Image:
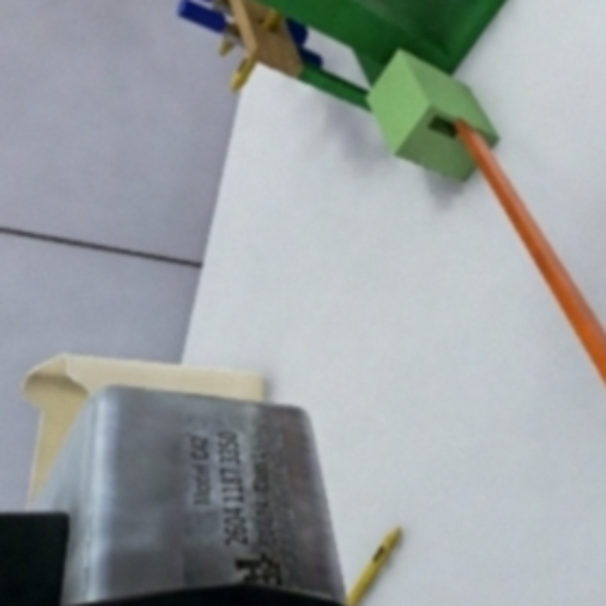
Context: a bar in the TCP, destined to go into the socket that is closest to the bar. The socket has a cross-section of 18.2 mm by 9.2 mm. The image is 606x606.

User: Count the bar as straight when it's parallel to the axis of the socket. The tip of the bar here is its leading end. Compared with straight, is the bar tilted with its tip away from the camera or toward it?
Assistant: It's tilted with its tip away from the camera.

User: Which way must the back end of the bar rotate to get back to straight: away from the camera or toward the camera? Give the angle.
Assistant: Away from the camera, 14°

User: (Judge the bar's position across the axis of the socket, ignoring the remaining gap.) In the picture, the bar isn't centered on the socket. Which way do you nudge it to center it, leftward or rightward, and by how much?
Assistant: Leftward, 10 mm
